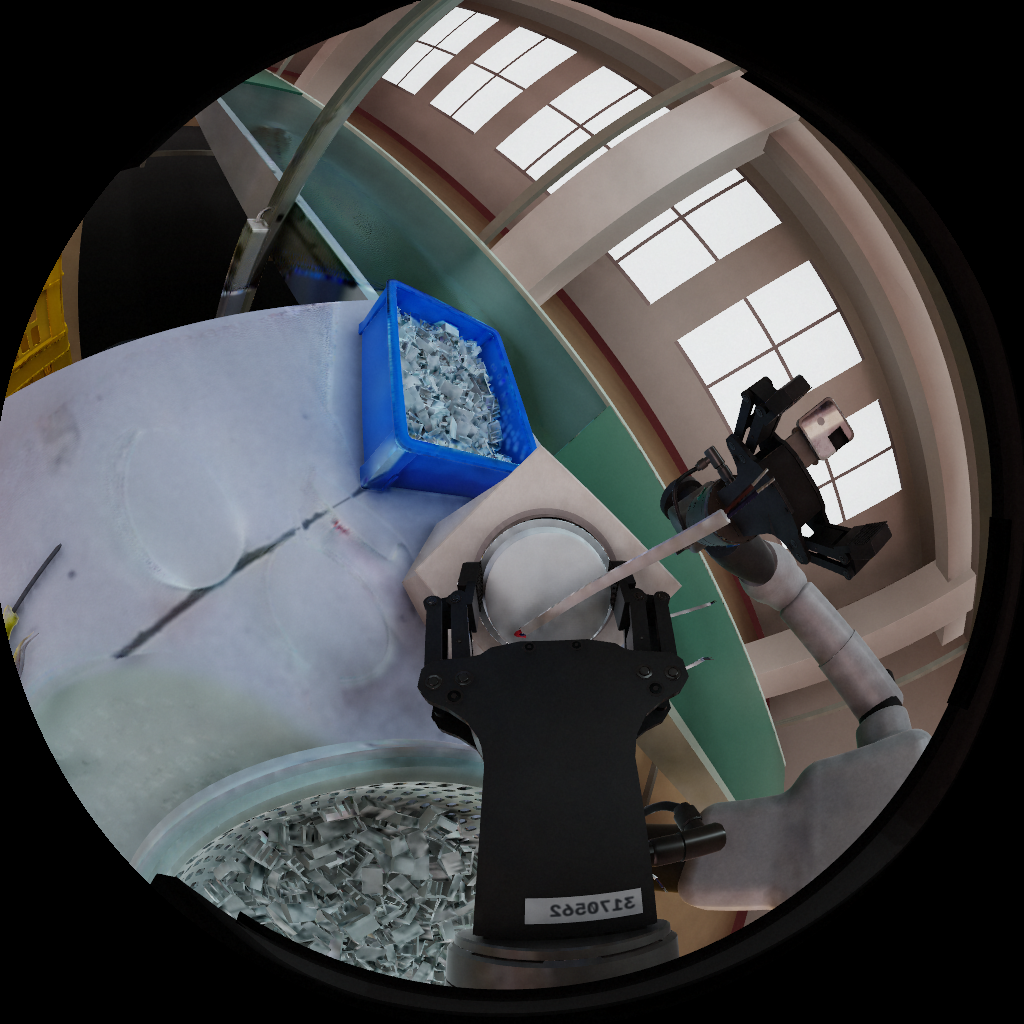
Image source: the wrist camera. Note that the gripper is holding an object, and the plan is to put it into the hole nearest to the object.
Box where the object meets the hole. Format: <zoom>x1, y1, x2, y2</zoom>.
<zoom>340, 440, 670, 770</zoom>
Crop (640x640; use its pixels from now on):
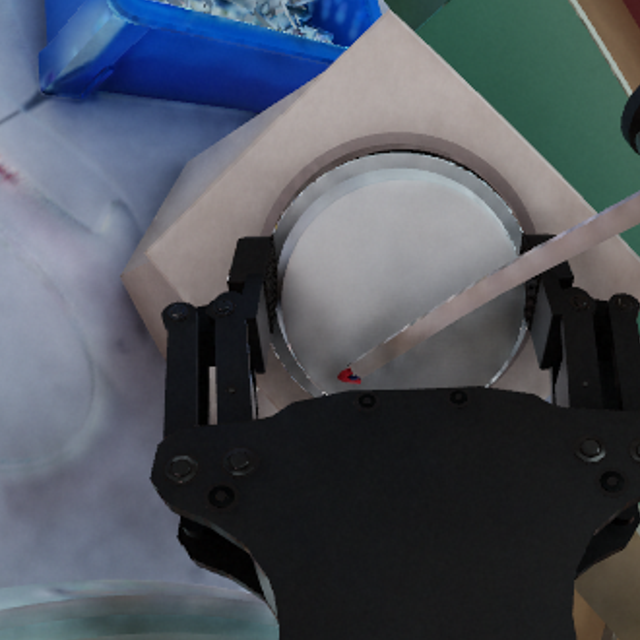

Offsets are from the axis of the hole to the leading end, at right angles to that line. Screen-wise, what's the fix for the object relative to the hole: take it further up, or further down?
Take it further up on the screen.

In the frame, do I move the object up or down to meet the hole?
up

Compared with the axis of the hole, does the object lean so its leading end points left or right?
Left

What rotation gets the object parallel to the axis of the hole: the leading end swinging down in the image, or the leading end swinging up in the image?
Down

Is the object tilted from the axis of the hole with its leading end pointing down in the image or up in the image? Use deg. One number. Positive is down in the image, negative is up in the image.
-4

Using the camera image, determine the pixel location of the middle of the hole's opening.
[395, 277]

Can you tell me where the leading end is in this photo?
[398, 290]

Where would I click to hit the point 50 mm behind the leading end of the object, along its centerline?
[418, 326]

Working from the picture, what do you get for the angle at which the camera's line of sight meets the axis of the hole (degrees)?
7°

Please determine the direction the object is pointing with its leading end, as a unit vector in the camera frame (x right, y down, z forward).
[0.01, 0.08, 1.00]

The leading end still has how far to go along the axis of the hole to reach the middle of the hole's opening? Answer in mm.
Hard to tell when looking along the axis: about 0 to 20 mm. A side view would help.

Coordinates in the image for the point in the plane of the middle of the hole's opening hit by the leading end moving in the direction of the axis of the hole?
[401, 288]

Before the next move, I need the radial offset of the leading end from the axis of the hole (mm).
3.5 mm
